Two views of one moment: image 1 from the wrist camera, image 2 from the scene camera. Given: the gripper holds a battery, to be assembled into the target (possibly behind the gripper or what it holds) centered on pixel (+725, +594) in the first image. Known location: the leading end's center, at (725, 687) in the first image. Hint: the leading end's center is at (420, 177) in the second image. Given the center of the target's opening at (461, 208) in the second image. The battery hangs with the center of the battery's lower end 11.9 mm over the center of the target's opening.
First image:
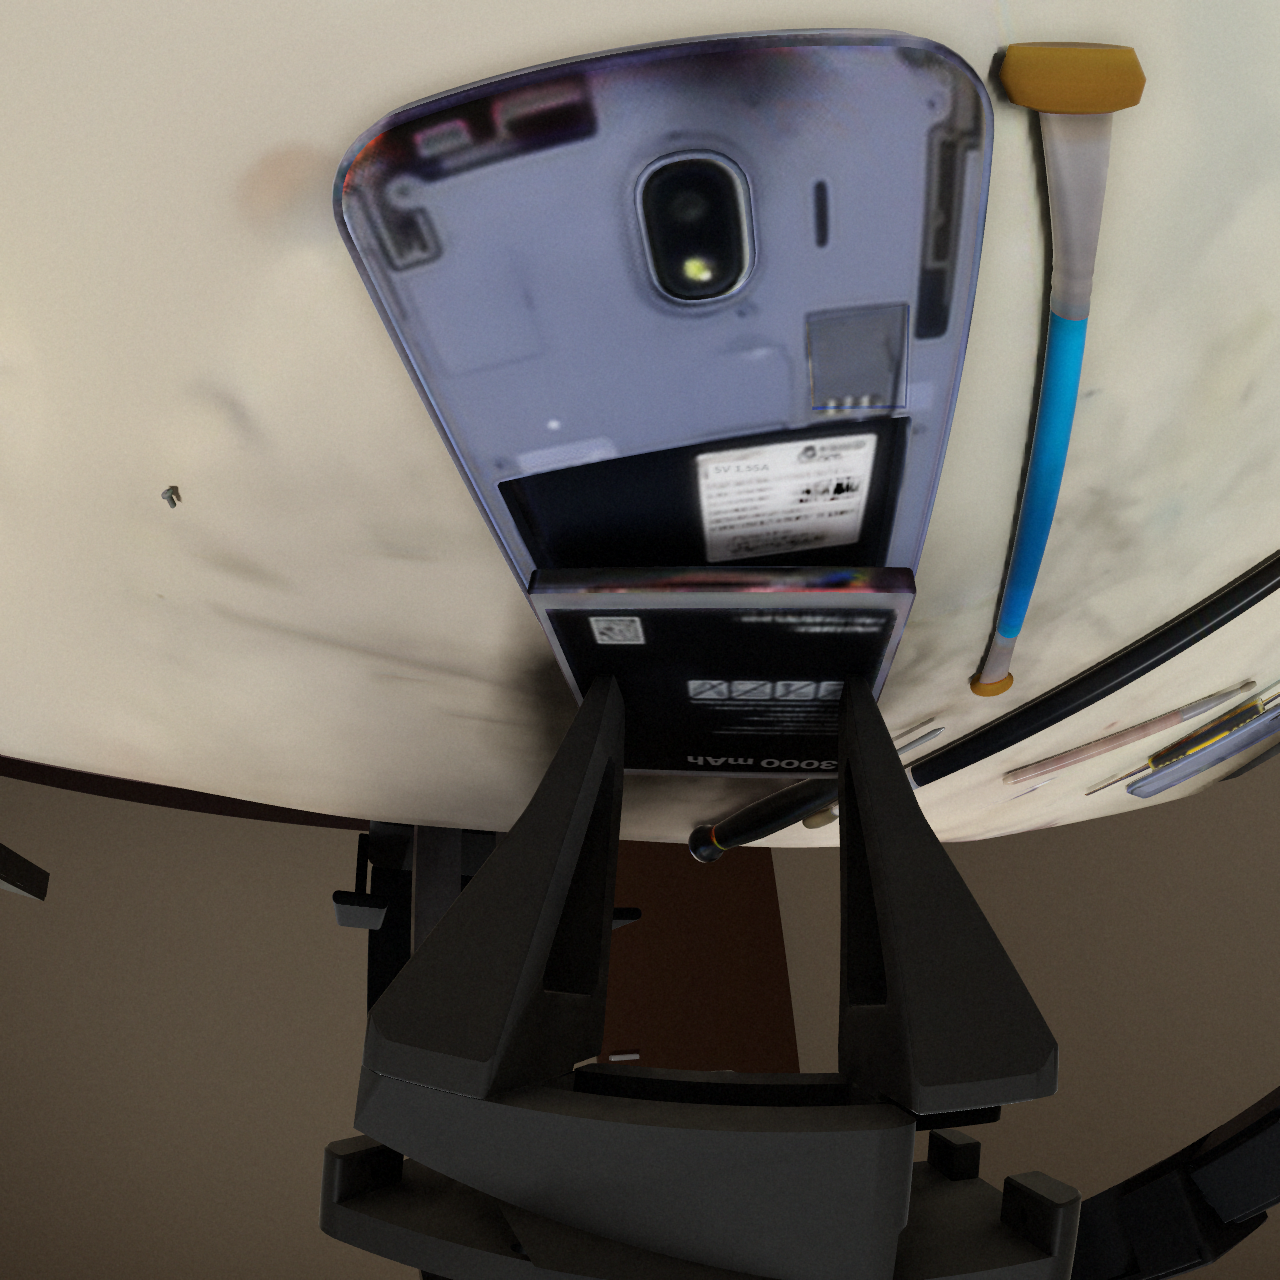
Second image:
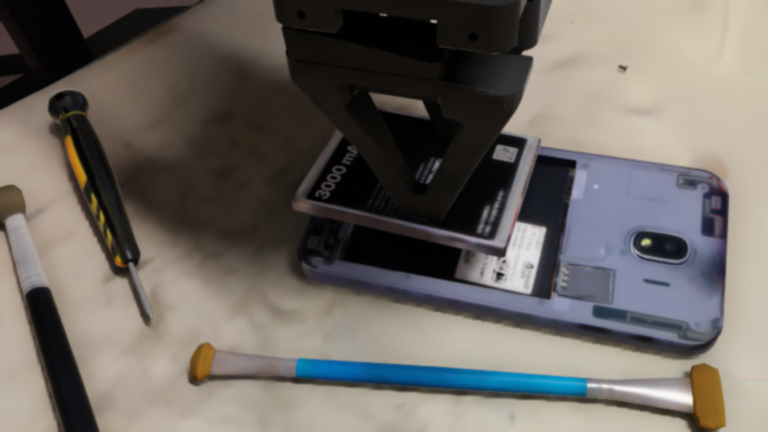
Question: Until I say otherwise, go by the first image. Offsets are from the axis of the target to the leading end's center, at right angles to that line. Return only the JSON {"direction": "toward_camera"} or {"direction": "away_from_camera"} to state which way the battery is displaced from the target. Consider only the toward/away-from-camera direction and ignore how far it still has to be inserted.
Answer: {"direction": "away_from_camera"}
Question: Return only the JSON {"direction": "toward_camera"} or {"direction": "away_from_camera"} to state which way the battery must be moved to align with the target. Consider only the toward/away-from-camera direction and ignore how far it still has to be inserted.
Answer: {"direction": "toward_camera"}
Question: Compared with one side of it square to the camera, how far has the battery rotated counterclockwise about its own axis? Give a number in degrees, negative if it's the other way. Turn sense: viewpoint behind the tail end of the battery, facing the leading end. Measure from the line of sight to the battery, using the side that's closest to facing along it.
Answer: 1.9
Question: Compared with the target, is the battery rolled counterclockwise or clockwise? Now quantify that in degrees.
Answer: Clockwise, 2.4°
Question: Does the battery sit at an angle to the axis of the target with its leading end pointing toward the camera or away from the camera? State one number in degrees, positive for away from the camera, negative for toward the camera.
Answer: 2.1
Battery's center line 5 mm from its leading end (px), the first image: (725, 708)
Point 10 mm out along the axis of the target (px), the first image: (733, 637)
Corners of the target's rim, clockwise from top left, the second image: (385, 131), (578, 159), (551, 301), (337, 260)
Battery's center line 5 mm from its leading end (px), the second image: (420, 167)
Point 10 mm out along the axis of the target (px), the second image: (460, 192)
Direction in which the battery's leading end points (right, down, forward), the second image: [0.02, 0.71, 0.70]
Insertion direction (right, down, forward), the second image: [0.10, 0.60, 0.80]
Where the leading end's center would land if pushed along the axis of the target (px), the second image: (422, 196)
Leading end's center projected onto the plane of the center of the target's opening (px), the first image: (718, 639)
